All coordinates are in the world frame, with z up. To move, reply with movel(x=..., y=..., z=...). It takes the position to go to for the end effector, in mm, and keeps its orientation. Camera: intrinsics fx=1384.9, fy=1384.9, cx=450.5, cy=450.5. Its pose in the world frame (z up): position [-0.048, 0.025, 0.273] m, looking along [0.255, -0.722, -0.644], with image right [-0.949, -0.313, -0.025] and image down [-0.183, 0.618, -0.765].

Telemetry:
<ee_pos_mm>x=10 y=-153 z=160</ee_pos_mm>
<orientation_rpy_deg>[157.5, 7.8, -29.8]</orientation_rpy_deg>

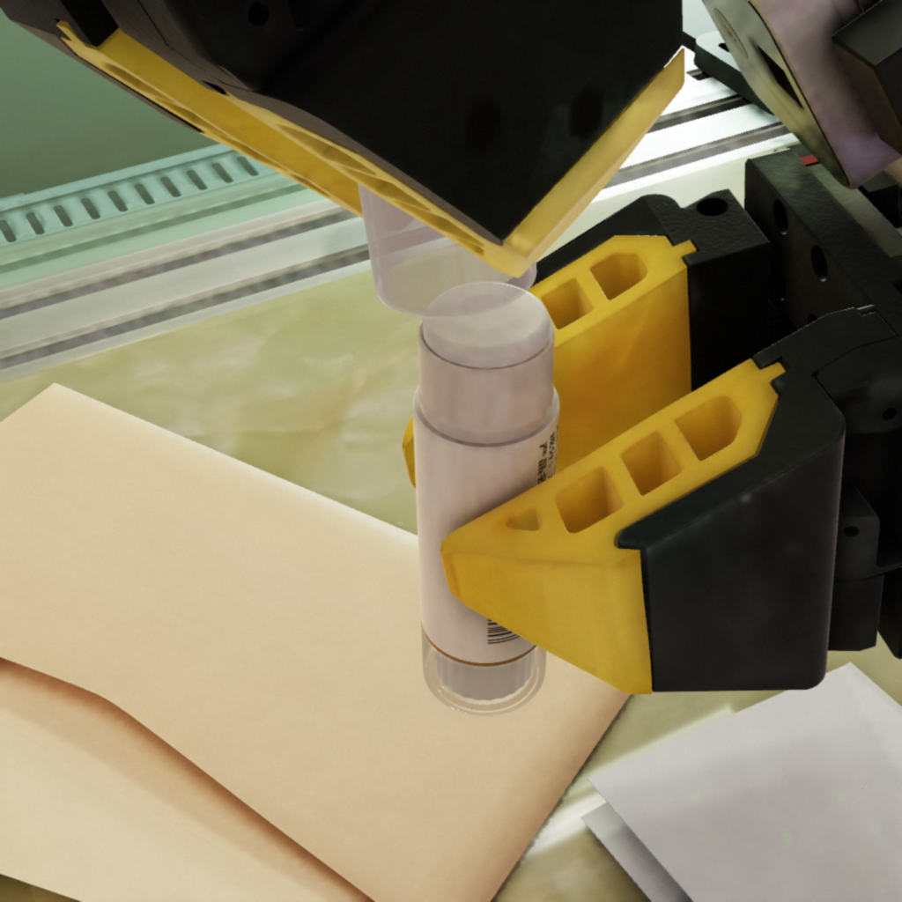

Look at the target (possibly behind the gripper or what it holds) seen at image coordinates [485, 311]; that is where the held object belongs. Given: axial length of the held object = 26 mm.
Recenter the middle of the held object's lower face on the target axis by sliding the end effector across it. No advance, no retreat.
movel(x=7, y=-158, z=160)
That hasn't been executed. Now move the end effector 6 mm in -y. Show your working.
Now at x=10 y=-153 z=160
Move by x=0 y=-6 z=0
x: 10 + 0 = 10
y: -153 - 6 = -159
z: 160 + 0 = 160
Answer: movel(x=10, y=-159, z=160)
